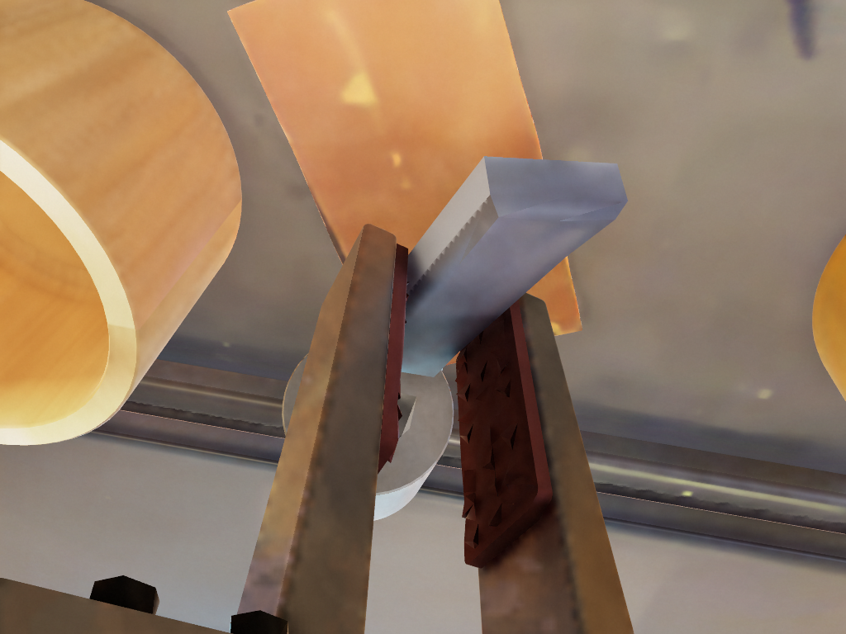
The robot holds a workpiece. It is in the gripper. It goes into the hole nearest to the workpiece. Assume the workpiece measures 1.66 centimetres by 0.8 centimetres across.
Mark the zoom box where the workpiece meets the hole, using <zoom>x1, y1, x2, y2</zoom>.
<zoom>230, 110, 640, 520</zoom>
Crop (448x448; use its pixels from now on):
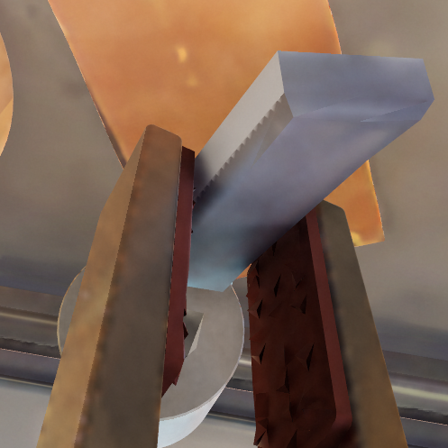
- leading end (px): [179, 268]
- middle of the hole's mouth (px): [152, 325]
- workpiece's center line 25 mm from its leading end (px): [251, 193]
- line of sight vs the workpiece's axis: 35°
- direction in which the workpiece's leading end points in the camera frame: [-0.43, 0.46, 0.77]
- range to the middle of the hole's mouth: 13.5 cm
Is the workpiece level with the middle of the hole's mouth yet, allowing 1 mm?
no
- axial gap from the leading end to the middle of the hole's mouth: 20.1 mm
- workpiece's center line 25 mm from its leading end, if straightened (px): [196, 199]
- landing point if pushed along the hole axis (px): [170, 307]
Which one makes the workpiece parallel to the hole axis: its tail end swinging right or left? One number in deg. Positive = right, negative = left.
-17
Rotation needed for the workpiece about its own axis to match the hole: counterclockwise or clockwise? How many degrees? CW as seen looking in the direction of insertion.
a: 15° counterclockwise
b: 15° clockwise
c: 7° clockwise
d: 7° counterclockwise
b
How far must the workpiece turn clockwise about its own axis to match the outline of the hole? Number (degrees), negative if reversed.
15
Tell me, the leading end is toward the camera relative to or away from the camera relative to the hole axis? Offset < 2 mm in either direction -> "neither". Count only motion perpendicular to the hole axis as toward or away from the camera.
away
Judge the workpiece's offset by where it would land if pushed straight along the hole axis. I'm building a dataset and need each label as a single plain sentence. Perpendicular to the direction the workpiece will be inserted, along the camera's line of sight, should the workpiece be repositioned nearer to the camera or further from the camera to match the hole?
It should be repositioned nearer to the camera.
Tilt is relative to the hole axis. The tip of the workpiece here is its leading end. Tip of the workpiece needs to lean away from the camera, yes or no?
Yes
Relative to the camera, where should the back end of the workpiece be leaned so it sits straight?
Toward the camera
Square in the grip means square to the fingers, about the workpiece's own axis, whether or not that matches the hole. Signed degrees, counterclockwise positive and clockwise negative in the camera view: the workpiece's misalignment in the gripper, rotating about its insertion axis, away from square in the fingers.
15°
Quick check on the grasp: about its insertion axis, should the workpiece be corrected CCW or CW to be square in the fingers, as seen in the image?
CW
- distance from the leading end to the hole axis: 4.8 mm
